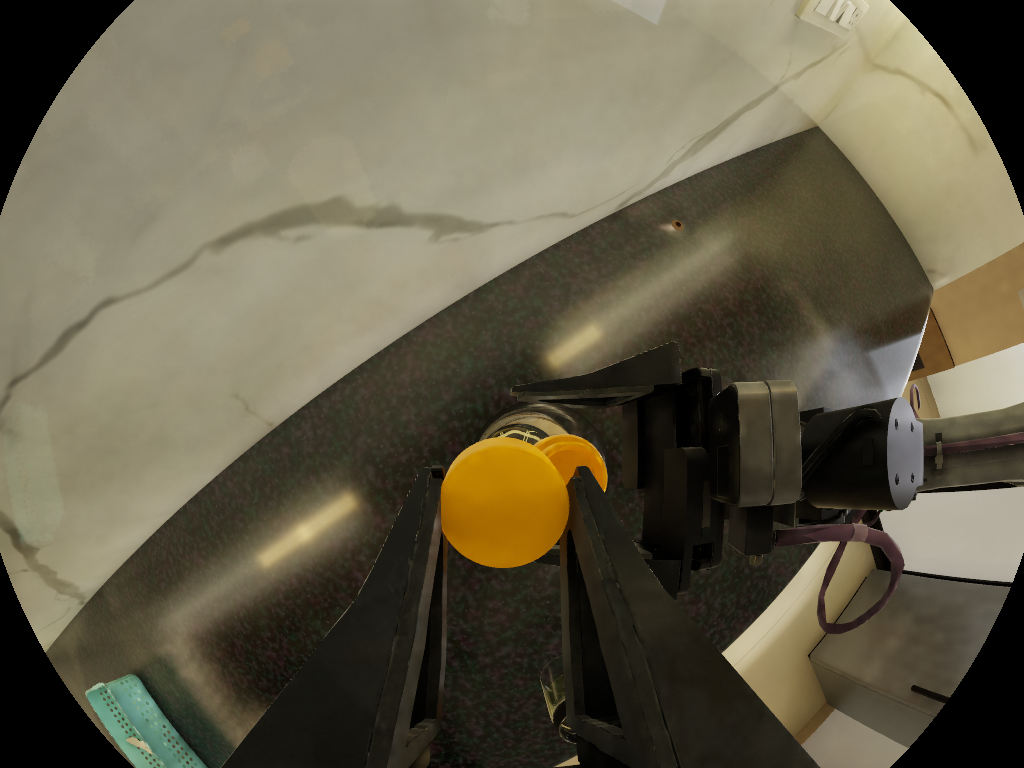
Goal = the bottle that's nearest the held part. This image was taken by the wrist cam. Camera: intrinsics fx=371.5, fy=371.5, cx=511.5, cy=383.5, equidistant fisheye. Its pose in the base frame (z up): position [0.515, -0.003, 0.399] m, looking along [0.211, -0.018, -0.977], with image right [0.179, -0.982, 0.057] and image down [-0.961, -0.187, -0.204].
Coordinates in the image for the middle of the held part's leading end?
x=502, y=495
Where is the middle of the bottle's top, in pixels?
x=571, y=479
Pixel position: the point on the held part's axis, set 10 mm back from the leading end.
x=503, y=507
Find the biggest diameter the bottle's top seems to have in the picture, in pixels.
76
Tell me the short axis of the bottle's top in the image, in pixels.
72
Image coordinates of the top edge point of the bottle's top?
x=571, y=441
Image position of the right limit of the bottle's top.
x=608, y=477
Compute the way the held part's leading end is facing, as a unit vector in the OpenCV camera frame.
[-0.06, 0.02, 1.00]
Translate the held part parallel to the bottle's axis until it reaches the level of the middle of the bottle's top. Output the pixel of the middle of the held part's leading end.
x=499, y=487
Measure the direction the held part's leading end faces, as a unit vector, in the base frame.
[0.18, 0.03, -0.98]
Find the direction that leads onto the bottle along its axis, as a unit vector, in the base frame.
[0.00, 0.00, -1.00]
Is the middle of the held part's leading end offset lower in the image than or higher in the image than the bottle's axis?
lower
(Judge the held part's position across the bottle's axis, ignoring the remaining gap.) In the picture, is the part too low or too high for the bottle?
It's too low in the picture.
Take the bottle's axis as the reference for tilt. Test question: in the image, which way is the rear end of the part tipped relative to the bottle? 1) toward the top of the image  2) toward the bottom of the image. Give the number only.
2
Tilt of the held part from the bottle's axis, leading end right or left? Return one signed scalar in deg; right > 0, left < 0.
0
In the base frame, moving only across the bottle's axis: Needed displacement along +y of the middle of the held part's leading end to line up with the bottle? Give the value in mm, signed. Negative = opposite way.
-23
